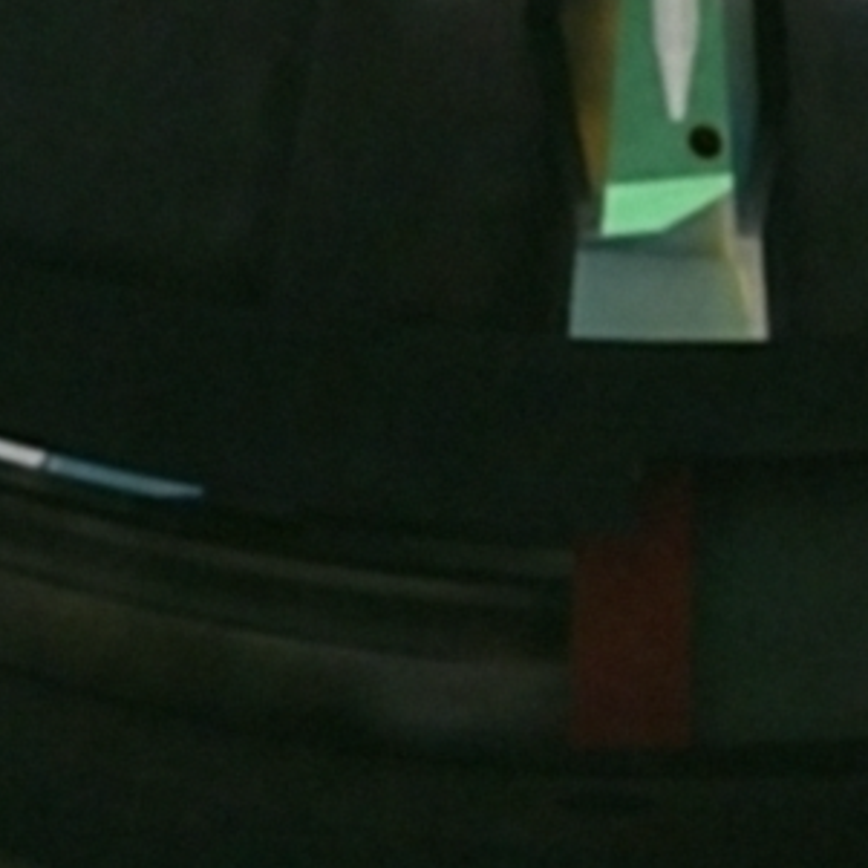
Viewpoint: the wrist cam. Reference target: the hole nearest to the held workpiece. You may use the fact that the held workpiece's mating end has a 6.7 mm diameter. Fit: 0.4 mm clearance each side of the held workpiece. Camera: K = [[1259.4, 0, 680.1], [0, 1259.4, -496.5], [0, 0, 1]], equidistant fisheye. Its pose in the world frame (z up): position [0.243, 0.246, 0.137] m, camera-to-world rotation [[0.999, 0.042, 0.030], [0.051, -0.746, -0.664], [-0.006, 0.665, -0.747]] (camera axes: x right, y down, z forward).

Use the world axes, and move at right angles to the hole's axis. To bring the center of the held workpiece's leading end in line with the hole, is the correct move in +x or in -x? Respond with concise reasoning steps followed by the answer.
Move down in the image ≈ 8.1 mm, along [0.62, -0.24, 0.75]
Move away from the camera ≈ 2.8 mm, along [0.70, -0.27, -0.66]
x: 8.1 × 0.62 + 2.8 × 0.7 = 7.0 mm
Final answer: +x

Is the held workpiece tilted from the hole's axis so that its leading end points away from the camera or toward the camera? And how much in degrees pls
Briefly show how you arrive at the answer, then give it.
Leading end at (676, 114)
50 mm back along its center line: (675, 18)
If it were straight, that would be at (795, 22)
The difference has a component of 76.9 px toward the camera
At about 4.77 px/mm, that's 76.9 / 4.77 = 16.1 mm
Its tail end leans asin(16.1 / 50) = 19° that way, so its leading end points away from the camera
Final answer: Away, 19°

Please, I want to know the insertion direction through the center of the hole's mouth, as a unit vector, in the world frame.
[-0.36, -0.93, 0.00]

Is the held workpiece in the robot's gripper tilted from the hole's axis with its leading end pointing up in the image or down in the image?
Down

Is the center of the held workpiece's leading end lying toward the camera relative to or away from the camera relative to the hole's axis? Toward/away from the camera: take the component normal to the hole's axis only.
Toward

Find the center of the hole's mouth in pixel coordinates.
(705, 141)

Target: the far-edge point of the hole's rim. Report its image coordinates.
(717, 132)

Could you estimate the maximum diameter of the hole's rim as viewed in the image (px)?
36 px

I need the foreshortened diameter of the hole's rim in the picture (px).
31 px

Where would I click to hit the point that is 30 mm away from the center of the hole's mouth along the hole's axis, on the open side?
(773, 94)

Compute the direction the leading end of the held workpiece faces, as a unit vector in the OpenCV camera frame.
[0.00, 0.73, 0.68]

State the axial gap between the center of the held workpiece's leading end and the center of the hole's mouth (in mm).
2.4 mm

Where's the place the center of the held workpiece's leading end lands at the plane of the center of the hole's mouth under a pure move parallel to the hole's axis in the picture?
(672, 117)
